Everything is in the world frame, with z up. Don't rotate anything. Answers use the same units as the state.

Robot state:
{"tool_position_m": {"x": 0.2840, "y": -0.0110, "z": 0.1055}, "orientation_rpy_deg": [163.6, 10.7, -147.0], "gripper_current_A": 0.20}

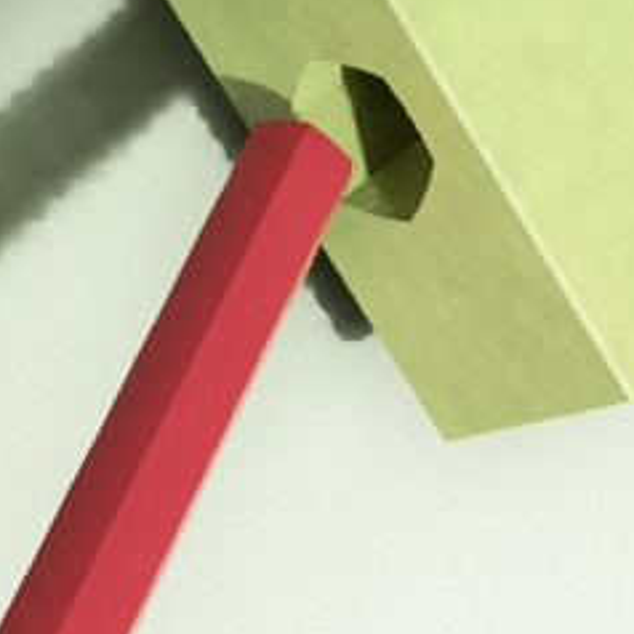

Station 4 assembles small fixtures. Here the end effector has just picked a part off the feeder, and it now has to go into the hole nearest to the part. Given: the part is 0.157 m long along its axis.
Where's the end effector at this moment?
{"x": 0.2840, "y": -0.0110, "z": 0.1055}
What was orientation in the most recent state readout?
[163.6, 10.7, -147.0]
